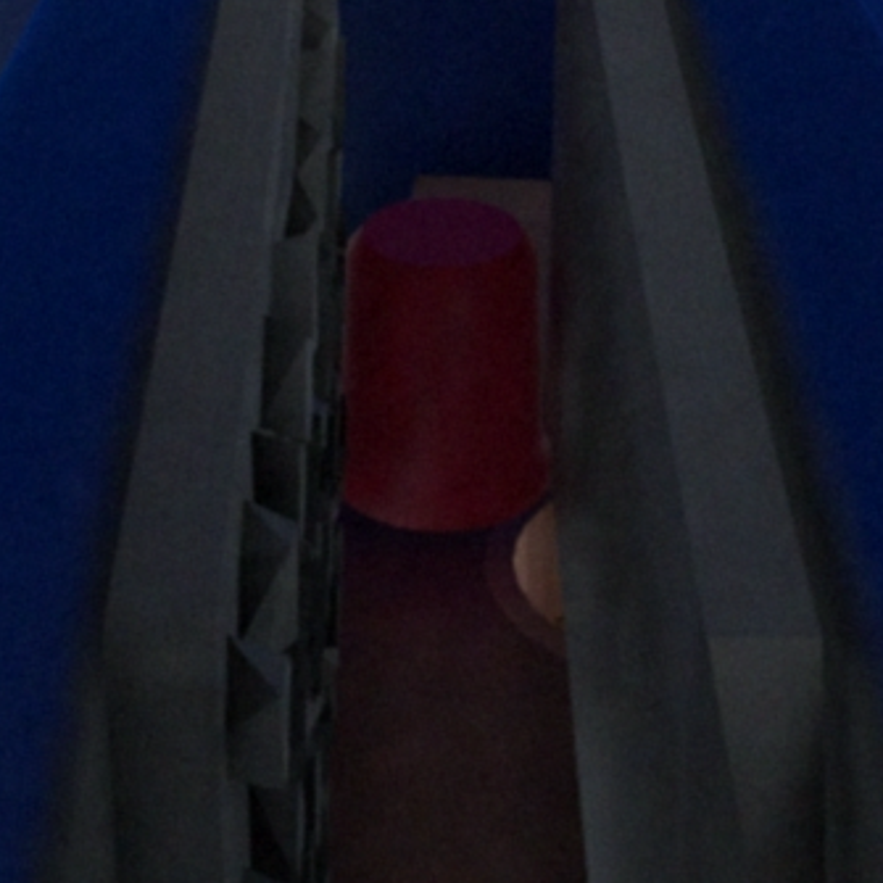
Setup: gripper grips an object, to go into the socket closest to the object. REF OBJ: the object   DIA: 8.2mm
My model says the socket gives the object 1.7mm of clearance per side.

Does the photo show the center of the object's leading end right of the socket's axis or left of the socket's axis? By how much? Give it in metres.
left, 0.0086 m
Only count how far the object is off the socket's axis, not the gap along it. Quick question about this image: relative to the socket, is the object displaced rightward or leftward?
It's displaced leftward.
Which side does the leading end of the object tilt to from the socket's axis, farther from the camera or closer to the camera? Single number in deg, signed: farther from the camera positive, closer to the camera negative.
-4
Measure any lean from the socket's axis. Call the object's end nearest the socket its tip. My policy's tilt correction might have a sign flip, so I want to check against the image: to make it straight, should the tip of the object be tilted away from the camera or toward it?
The tip should be tilted away from the camera.
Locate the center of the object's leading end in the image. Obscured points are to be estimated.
(440, 472)
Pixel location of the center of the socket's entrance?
(666, 563)
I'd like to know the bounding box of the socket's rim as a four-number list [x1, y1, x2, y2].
[515, 474, 820, 661]
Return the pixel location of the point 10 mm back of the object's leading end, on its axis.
(442, 231)
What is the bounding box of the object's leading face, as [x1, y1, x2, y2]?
[330, 417, 551, 532]
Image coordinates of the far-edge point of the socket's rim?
(663, 474)
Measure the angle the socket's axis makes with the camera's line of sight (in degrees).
53°
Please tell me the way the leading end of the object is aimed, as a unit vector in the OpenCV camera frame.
[0.01, 0.90, 0.43]
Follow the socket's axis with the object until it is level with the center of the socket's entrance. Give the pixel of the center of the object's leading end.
(441, 565)
